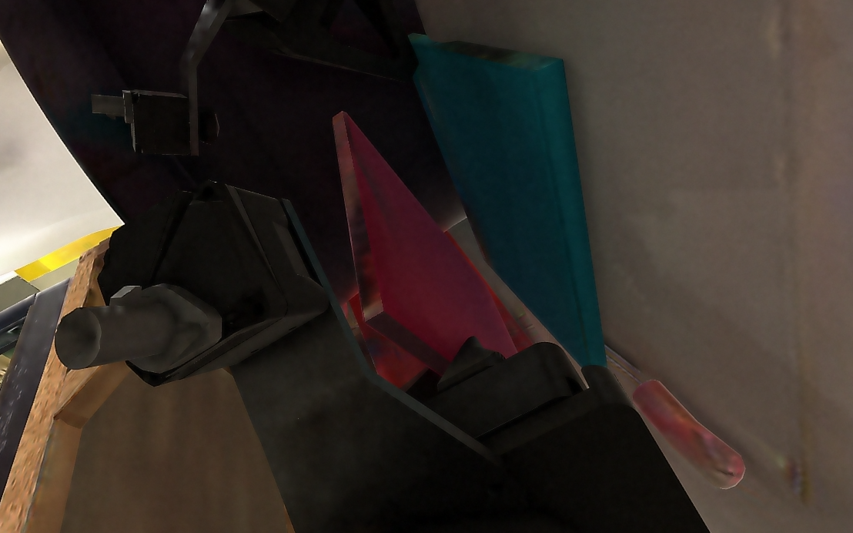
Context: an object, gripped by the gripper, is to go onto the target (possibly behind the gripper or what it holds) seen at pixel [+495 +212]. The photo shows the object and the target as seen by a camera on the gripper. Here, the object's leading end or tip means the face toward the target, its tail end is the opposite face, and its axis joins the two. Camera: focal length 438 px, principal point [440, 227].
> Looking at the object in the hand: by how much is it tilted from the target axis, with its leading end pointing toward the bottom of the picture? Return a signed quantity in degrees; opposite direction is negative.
-1
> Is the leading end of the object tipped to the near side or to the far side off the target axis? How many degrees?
14 deg to the near side
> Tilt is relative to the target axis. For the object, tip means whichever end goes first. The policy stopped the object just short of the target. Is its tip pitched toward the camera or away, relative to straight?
Its tip is pitched toward the camera.
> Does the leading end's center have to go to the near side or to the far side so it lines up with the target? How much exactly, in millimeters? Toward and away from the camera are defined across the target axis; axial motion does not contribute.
Hard to tell from this view: somewhere between 4 mm to the far side and 15 mm to the far side. I'd look again from closer, or from another side.
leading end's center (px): [461, 289]
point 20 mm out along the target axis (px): [468, 227]
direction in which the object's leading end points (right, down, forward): [0.85, -0.52, -0.13]
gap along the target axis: 43 mm
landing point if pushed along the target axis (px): [524, 253]
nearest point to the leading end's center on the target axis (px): [435, 246]
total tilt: 14 deg
